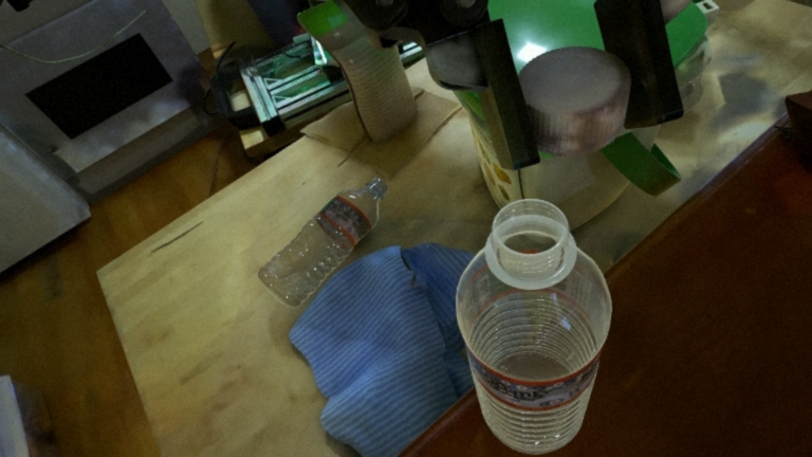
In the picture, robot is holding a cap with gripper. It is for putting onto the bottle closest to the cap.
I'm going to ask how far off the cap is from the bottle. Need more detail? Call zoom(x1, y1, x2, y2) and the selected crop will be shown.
zoom(440, 20, 720, 300)
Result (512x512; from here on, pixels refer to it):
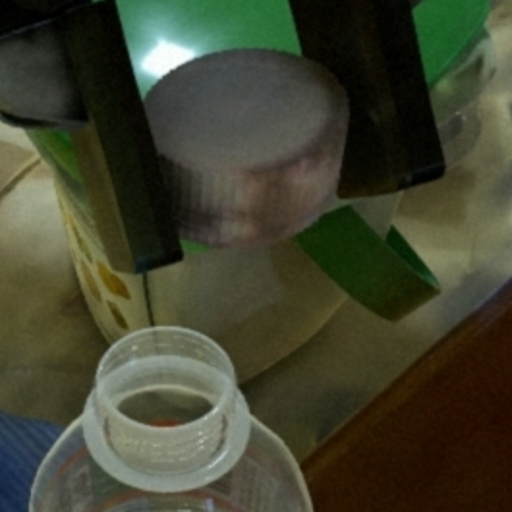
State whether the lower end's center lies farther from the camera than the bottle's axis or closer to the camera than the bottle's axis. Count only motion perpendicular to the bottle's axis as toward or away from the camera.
farther
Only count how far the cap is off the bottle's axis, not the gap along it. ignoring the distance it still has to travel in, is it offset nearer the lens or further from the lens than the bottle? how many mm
further from the lens, 14.7 mm
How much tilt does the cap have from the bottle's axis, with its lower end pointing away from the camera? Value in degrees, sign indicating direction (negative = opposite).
1
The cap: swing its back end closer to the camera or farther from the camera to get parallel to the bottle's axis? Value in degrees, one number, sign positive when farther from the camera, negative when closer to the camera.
1
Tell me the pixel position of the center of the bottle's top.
(164, 377)
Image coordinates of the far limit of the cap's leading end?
(235, 119)
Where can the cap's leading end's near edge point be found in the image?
(234, 251)
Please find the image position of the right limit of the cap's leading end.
(337, 179)
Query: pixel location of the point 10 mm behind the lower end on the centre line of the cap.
(238, 131)
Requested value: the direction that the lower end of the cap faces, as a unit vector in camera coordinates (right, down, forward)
[0.21, 0.57, 0.79]
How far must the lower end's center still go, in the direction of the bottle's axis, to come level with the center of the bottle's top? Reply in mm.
34.0 mm
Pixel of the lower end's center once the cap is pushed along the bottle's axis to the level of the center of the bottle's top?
(224, 317)
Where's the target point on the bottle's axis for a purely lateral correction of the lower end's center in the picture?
(163, 248)
